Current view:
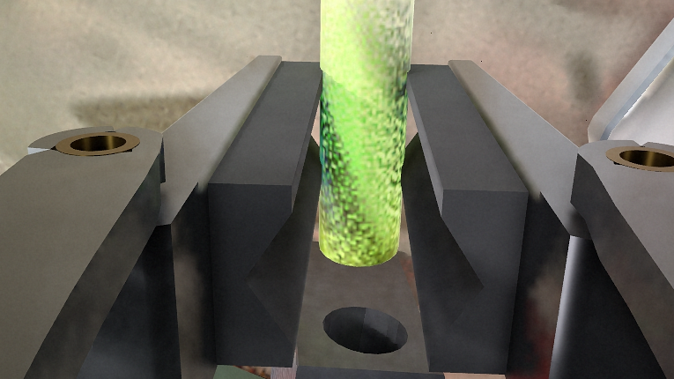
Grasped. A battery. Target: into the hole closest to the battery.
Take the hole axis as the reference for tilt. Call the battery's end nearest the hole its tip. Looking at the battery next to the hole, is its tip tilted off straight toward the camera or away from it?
Its tip is tilted off away from the camera.
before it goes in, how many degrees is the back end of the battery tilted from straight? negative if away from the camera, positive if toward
+5°
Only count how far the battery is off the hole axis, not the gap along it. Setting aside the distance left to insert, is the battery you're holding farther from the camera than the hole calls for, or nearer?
Nearer
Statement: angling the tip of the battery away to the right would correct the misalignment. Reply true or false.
false
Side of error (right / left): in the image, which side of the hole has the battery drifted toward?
Left
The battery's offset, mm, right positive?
-4 mm
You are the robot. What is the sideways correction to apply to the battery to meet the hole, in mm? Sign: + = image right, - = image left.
+4 mm
